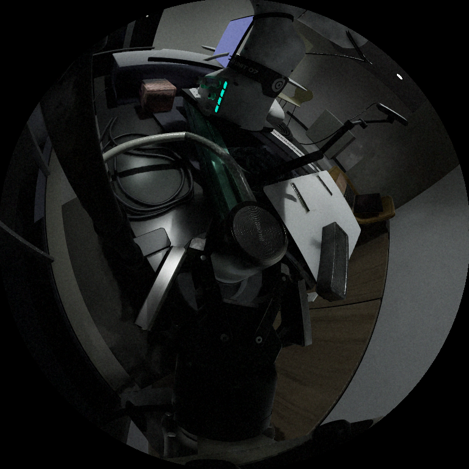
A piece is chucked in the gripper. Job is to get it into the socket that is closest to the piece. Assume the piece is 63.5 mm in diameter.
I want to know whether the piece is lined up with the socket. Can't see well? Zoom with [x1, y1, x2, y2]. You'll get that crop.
[180, 190, 320, 330]
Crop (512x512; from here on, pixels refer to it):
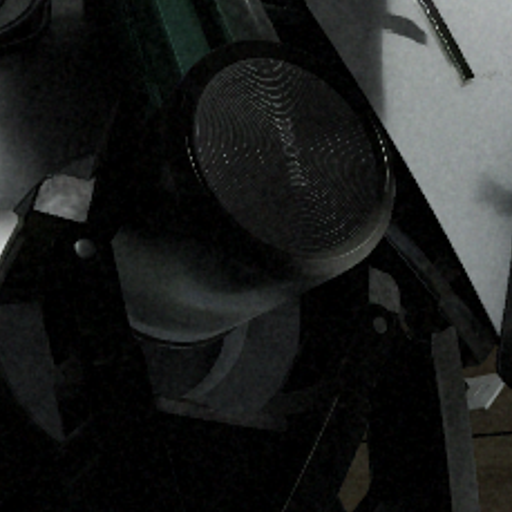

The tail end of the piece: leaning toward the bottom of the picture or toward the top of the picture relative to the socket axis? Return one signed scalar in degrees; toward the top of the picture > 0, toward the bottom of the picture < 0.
+2

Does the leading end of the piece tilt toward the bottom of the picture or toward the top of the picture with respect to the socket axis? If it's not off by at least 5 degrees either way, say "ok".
ok

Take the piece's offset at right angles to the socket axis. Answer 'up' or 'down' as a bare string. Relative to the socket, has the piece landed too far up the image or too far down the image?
up

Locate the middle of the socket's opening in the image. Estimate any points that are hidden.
(156, 302)

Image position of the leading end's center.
(174, 246)

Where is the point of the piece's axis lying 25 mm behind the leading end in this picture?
(208, 218)

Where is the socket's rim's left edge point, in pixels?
(54, 292)

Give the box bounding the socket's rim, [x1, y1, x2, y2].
[54, 205, 248, 406]

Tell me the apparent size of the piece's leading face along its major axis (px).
204

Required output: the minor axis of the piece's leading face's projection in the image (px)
181

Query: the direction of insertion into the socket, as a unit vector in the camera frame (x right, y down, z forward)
[-0.39, 0.38, 0.84]

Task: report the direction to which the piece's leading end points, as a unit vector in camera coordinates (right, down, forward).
[-0.40, 0.41, 0.82]

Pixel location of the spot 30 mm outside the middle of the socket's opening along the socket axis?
(192, 283)

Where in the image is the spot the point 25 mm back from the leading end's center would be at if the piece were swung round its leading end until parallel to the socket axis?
(207, 221)
